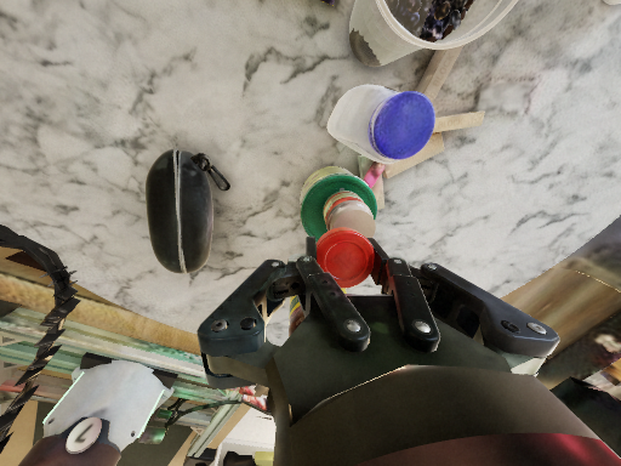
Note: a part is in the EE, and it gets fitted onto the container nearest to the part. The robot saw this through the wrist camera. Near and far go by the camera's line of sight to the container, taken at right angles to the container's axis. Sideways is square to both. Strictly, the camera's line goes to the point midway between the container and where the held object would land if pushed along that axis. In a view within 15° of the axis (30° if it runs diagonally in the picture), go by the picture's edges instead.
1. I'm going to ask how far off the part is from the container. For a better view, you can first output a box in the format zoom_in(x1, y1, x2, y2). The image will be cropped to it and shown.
zoom_in(270, 160, 410, 300)
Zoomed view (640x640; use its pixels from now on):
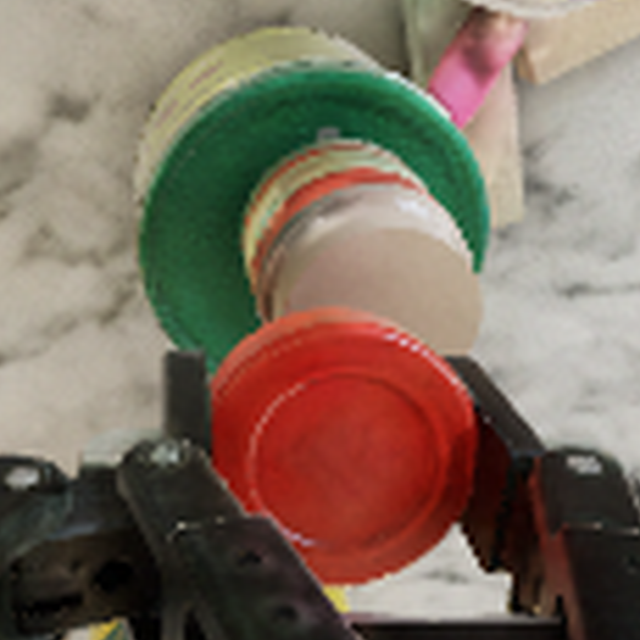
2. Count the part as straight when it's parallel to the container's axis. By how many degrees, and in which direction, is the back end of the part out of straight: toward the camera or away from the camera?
13°, toward the camera
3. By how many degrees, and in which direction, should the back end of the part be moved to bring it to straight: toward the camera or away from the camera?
13°, away from the camera
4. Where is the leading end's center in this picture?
[326, 433]
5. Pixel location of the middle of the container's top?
[383, 323]
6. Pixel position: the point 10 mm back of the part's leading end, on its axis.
[337, 454]
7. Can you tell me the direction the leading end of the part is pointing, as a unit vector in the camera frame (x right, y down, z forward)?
[-0.03, -0.24, 0.97]
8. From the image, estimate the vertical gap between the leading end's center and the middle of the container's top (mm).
29 mm
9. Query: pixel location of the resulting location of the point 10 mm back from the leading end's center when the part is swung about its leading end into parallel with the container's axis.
[338, 467]
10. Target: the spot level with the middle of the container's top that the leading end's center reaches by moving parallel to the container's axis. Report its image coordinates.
[298, 353]
